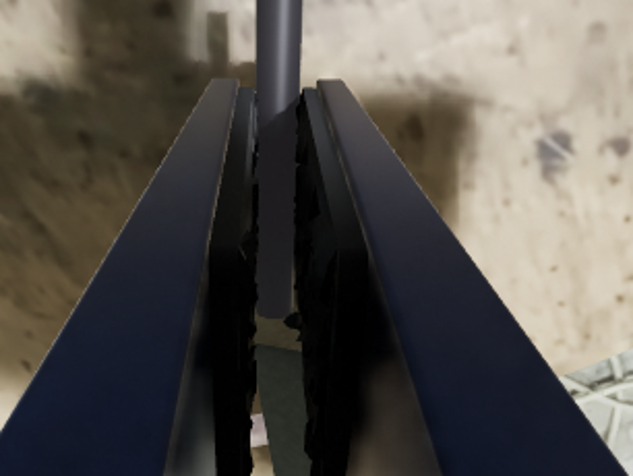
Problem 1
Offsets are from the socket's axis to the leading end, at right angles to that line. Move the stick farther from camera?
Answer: Yes

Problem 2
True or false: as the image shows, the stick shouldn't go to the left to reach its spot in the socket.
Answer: True

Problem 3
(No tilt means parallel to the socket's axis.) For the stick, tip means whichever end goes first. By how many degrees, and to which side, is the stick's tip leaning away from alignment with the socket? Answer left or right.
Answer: 9 degrees, left

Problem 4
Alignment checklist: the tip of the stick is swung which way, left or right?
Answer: left
